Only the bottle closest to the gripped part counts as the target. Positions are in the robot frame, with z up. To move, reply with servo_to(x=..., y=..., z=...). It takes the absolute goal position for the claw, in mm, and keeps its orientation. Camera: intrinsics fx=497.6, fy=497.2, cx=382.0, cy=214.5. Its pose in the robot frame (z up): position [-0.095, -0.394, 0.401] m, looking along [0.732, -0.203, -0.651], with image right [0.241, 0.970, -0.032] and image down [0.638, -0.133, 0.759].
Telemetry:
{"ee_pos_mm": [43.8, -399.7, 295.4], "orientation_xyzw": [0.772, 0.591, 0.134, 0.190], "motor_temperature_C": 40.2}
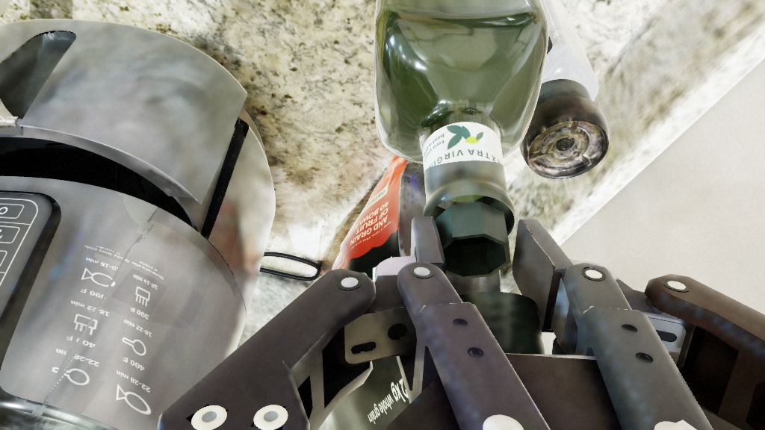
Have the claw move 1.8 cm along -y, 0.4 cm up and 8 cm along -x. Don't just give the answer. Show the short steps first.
Now at [43.8, -399.7, 295.4]
Move by [-80.0, -18.0, 4.0]
x: 43.8 - 80.0 = -36.2
y: -399.7 - 18.0 = -417.7
z: 295.4 + 4.0 = 299.4
=> servo_to(x=-36.2, y=-417.7, z=299.4)
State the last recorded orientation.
[0.772, 0.591, 0.134, 0.190]
